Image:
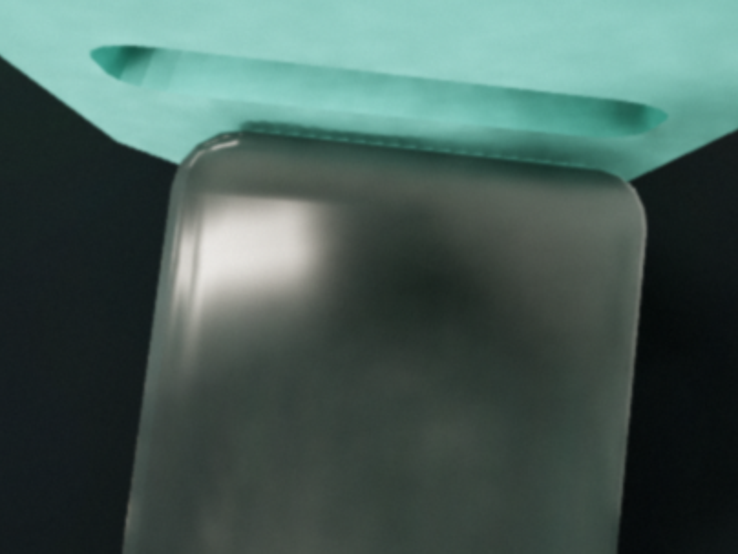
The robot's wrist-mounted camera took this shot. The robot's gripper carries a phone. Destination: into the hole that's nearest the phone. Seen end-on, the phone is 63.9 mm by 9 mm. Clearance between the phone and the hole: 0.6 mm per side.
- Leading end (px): [430, 149]
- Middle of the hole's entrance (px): [398, 98]
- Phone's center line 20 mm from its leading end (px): [413, 295]
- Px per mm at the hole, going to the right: 8.6
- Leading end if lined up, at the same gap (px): [397, 113]
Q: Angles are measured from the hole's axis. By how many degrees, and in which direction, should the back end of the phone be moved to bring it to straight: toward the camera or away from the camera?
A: 24°, toward the camera
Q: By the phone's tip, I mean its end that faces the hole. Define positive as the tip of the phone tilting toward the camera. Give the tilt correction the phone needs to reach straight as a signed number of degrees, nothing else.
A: -24
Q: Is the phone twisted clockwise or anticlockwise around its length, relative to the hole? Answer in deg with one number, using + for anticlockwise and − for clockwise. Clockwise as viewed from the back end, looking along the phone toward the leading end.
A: -1
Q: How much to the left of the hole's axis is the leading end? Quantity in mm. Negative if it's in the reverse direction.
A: -4.4
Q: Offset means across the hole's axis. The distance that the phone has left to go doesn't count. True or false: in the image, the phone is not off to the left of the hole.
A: True
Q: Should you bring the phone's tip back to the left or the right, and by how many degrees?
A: The left, 4°
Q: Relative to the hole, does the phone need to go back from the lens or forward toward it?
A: Forward toward the lens, 10.6 mm.
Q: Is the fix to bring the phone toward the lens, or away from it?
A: Toward the lens, 10.6 mm.
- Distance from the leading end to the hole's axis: 11.4 mm
